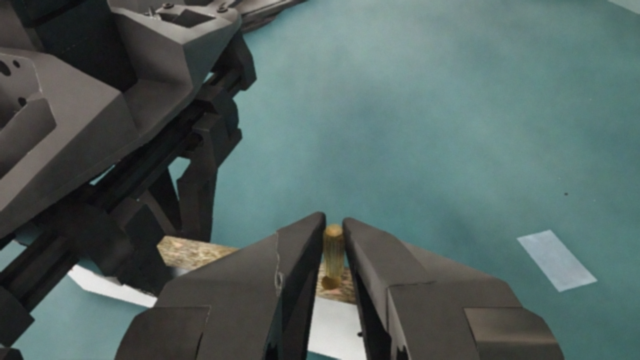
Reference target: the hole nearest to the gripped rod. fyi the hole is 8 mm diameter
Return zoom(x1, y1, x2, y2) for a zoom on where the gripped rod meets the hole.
zoom(260, 210, 360, 310)
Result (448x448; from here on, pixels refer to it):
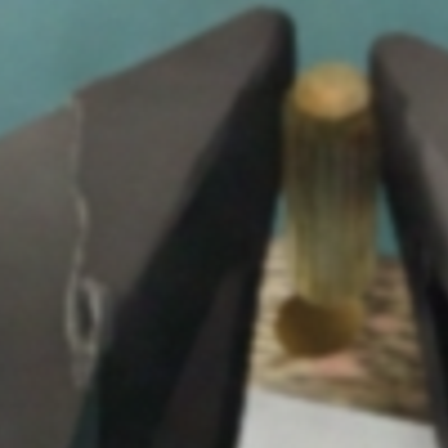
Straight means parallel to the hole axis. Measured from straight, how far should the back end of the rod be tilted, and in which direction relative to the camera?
6°, away from the camera
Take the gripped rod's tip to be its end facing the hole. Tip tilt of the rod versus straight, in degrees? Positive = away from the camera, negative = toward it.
+6°
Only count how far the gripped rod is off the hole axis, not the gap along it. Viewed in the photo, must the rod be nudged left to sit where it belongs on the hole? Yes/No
Yes
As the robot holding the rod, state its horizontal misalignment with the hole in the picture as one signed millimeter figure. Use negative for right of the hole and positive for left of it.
-2.3 mm
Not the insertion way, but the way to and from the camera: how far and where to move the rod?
1.0 mm closer to the camera
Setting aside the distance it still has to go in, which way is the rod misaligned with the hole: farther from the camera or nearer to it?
Farther
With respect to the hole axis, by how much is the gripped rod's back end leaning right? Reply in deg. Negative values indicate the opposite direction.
14
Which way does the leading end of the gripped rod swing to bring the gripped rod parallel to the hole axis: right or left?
right
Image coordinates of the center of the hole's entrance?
(318, 321)
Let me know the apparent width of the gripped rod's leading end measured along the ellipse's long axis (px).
83 px
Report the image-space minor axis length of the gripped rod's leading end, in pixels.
68 px
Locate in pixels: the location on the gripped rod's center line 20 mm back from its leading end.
(332, 128)
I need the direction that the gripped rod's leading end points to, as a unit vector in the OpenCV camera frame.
[0.01, 0.74, 0.67]
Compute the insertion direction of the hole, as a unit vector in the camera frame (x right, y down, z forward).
[0.27, 0.73, 0.63]
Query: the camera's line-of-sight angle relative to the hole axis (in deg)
38°
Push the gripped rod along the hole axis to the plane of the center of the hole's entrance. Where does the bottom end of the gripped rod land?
(339, 301)
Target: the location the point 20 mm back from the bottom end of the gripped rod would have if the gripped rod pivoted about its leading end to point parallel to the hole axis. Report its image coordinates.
(267, 130)
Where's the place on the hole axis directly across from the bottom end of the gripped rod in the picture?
(309, 299)
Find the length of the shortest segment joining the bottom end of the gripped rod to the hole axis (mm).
2.5 mm
